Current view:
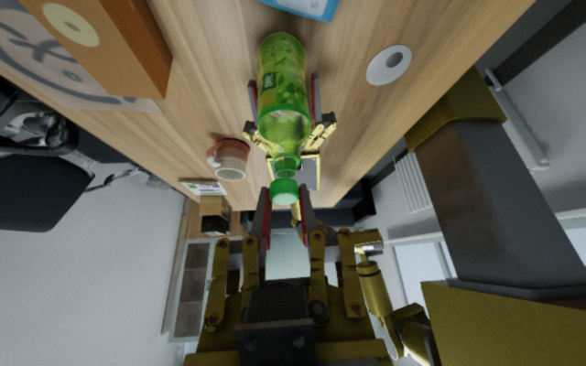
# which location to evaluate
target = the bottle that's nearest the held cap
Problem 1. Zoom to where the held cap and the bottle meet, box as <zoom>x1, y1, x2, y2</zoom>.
<zoom>250, 140, 350, 240</zoom>
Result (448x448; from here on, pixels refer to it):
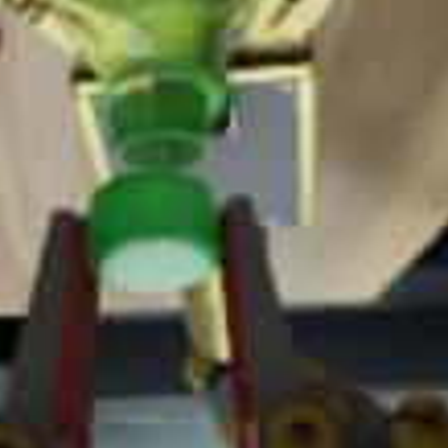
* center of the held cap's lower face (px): (152, 201)
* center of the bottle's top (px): (162, 153)
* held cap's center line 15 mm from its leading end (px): (154, 259)
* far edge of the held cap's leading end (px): (153, 230)
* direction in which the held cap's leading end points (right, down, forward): [-0.06, -0.86, 0.51]
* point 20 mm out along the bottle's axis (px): (166, 232)
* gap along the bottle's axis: 13 mm
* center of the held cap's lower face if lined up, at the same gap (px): (165, 205)
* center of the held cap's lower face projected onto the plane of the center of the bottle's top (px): (150, 148)
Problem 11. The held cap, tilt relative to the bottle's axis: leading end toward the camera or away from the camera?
away
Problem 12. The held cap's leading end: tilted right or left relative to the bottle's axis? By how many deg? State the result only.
0 degrees
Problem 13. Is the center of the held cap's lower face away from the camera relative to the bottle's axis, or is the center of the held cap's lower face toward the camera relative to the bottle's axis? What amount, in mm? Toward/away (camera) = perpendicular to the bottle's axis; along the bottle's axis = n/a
Hard to tell from this view: somewhere between 10 mm toward and 1 mm away. I'd look again from closer, or from another side.
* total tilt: 9 degrees
